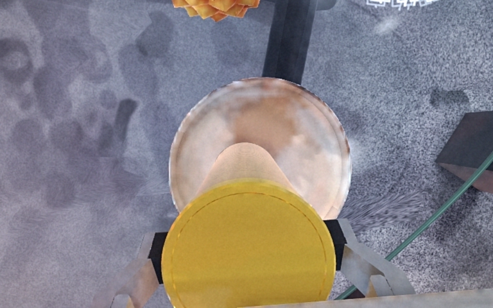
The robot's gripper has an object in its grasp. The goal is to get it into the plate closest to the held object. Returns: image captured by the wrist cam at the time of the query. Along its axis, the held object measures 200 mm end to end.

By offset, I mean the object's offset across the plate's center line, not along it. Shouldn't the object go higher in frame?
Yes
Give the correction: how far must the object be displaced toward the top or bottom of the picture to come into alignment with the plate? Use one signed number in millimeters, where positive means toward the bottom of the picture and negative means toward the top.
-2.4 mm
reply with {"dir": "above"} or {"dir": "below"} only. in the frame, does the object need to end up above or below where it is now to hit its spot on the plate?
{"dir": "above"}
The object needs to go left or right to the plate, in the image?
Right
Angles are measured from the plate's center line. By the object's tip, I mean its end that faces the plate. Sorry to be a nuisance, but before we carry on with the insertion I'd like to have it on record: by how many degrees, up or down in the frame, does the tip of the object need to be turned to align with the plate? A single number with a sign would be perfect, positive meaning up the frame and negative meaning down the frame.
-3°
